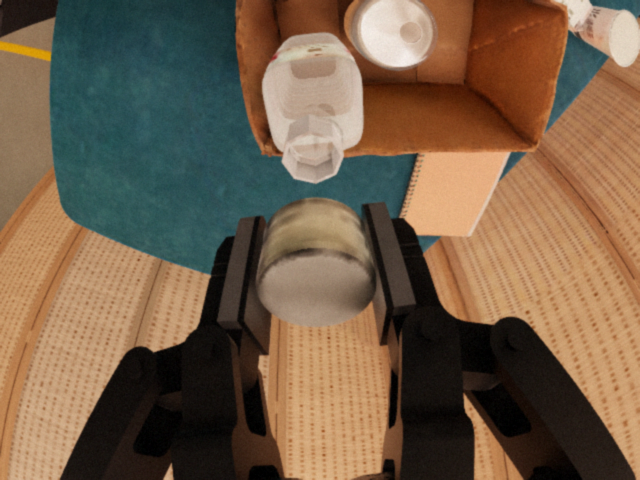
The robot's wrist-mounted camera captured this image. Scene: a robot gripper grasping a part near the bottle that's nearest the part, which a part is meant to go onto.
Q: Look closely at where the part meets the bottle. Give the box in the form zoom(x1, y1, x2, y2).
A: zoom(200, 80, 460, 340)
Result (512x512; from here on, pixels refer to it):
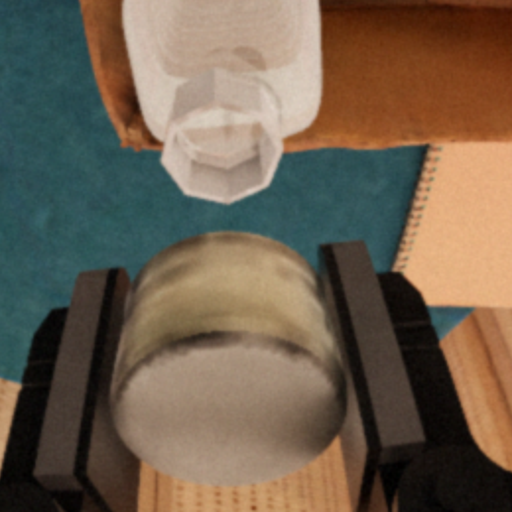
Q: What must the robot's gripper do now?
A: Swing the part's tail end 10° away from the camera, pivoting on its leading end. Move the part 2.4 mm towards the camera. Then guide it straight on.
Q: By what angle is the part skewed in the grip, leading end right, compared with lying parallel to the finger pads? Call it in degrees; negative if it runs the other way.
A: 0
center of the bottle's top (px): (221, 154)
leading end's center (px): (227, 320)
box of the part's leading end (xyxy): [124, 230, 329, 393]
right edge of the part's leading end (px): (329, 318)
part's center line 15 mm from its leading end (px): (228, 389)
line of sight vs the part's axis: 38°
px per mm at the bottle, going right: 4.7
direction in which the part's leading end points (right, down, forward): [-0.03, -0.61, 0.79]
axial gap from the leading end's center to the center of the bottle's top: 45.5 mm
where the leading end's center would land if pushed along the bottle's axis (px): (223, 164)
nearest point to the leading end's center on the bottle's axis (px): (225, 310)
